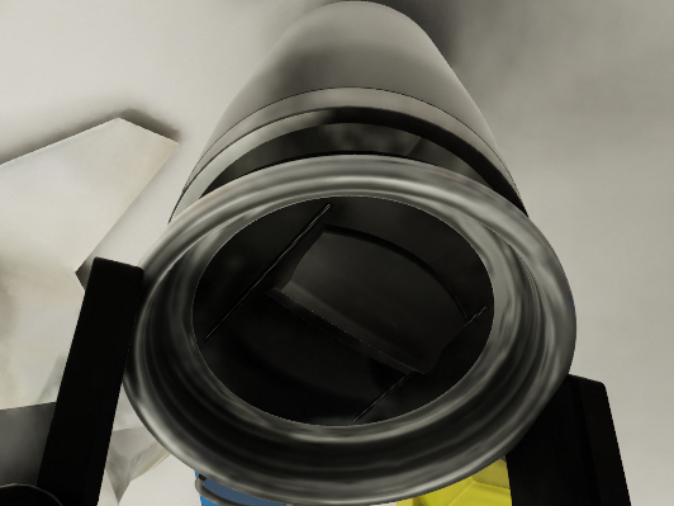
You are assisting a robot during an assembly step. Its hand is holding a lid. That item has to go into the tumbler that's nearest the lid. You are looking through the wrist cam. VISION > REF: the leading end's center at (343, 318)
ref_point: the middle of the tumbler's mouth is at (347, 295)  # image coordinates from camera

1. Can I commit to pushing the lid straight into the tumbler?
No. Swing the lid's rear end 4° left and 11° towards the camera, pivoting on its leading end. Shift the lid 0.0007 m right and 0.0054 m away from the camera. Then guide it straight in.
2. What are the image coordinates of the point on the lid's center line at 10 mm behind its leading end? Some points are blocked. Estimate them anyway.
(346, 359)
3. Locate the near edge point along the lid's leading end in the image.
(351, 144)
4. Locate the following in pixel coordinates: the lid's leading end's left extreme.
(147, 320)
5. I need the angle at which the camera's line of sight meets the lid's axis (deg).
41°
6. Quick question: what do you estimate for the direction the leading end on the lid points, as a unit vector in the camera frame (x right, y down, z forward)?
[-0.03, -0.66, 0.75]
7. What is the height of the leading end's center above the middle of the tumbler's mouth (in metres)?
0.0183 m
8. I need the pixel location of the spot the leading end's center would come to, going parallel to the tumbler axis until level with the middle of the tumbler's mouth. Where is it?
(344, 269)
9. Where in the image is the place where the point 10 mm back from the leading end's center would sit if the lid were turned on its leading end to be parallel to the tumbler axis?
(342, 349)
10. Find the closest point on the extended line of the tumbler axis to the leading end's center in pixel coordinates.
(346, 346)
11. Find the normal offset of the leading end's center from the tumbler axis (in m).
0.0055 m
